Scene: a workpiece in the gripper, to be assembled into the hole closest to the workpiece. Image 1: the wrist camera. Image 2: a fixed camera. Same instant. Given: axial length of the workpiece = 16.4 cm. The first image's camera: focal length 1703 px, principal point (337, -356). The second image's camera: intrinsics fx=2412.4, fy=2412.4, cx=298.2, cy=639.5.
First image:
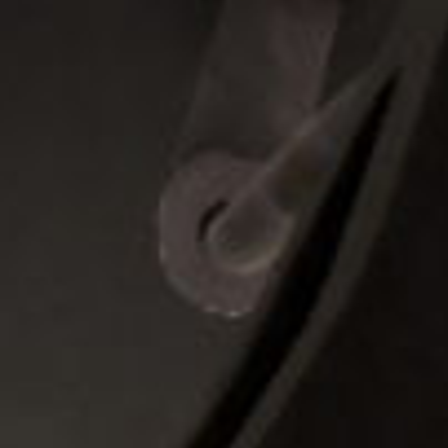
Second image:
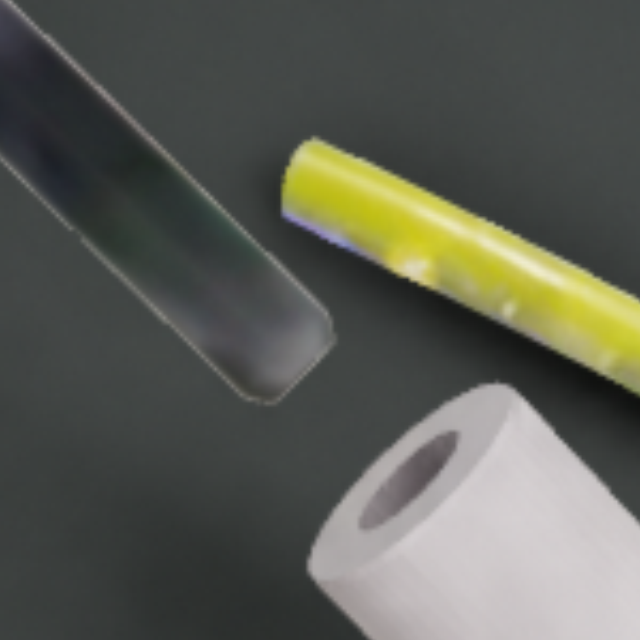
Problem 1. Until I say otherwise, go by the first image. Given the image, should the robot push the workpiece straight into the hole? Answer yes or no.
No. Tilt the workpiece's rear end 8° left and 13° down in the image, pivoting on its leading end. Then slide it straight in.
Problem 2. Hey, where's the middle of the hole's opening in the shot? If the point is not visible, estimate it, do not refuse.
(234, 235)
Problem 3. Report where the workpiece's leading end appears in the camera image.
(235, 245)
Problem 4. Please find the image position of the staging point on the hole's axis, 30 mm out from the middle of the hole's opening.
(247, 255)
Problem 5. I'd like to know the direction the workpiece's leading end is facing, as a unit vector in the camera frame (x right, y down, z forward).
[-0.23, 0.47, 0.85]
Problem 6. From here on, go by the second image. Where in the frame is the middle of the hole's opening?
(408, 480)
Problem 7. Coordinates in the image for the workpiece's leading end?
(304, 372)
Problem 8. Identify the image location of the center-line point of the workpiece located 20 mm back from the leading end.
(81, 155)
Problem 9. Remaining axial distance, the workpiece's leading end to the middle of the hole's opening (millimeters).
10.3 mm
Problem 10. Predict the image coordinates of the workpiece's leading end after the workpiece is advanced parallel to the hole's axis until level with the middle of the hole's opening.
(410, 483)
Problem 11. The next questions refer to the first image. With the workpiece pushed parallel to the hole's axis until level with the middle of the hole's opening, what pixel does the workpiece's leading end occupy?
(231, 239)
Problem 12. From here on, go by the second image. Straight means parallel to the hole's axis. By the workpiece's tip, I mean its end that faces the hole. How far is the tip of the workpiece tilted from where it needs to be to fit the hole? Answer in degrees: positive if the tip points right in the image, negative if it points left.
+2°
